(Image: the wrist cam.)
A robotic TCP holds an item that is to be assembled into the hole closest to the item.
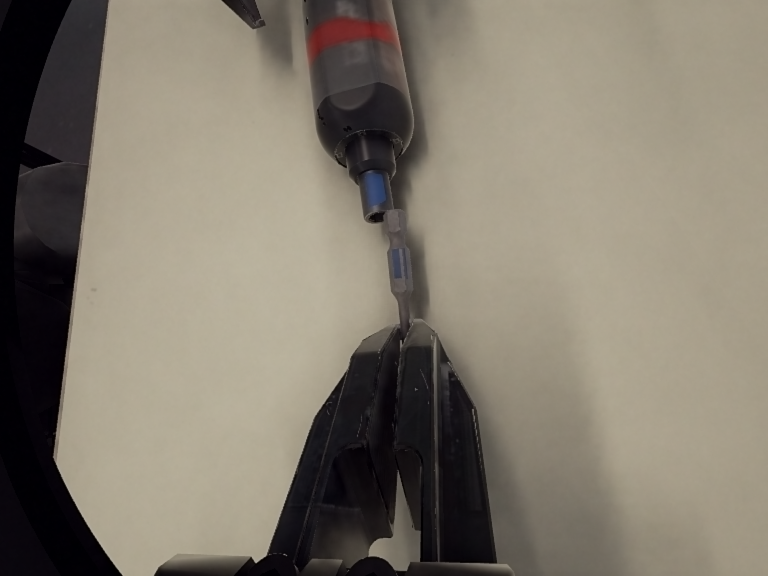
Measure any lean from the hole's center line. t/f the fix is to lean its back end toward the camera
true

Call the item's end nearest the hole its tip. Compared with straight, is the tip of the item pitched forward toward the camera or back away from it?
The tip is pitched forward toward the camera.

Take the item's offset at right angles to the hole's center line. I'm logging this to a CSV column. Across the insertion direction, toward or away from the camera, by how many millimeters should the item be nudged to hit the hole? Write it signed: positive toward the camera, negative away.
-5

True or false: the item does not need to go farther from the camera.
False

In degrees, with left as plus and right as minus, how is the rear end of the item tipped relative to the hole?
+3°

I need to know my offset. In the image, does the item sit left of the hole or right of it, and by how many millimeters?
Right of it, 5 mm
